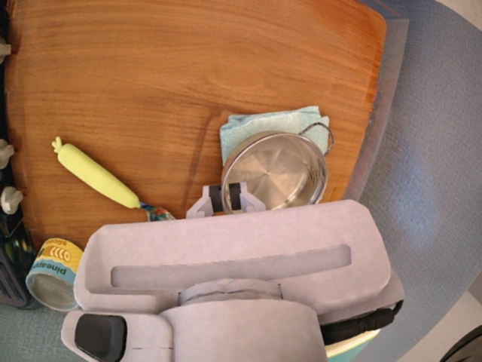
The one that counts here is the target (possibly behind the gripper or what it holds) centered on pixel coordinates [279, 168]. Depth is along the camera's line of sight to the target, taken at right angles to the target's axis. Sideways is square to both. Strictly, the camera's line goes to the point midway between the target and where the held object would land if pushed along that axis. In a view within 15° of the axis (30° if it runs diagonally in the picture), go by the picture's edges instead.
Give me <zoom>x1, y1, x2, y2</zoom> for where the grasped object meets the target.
<zoom>130, 10, 400, 280</zoom>
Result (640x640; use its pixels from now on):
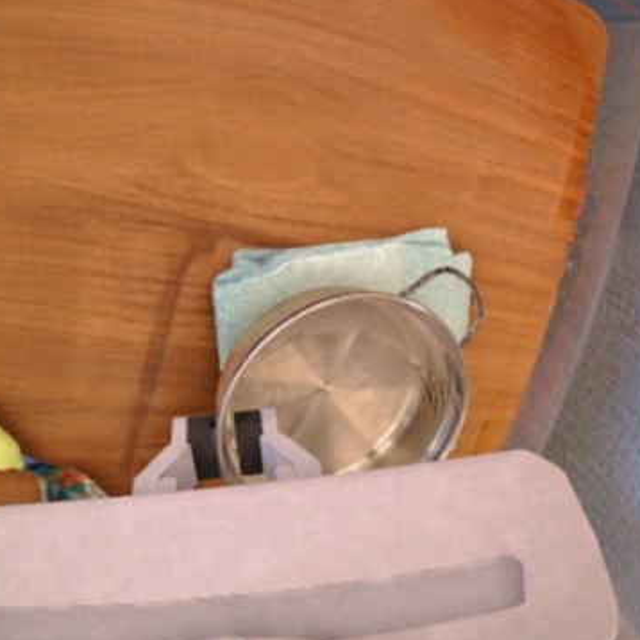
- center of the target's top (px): (355, 376)
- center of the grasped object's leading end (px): (323, 389)
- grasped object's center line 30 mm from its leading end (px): (351, 425)
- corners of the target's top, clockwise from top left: (217, 262), (474, 244), (451, 459), (235, 504)
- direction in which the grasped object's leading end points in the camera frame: [-0.25, -0.46, 0.85]
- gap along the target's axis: 5.4 mm
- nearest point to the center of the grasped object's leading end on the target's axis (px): (360, 381)
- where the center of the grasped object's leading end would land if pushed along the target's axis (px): (318, 383)
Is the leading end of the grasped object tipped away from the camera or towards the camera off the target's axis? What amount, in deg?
towards, 1 degree
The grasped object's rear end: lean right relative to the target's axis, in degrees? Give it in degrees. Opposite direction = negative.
-1
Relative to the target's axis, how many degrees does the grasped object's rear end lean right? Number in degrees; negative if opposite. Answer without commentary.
-1
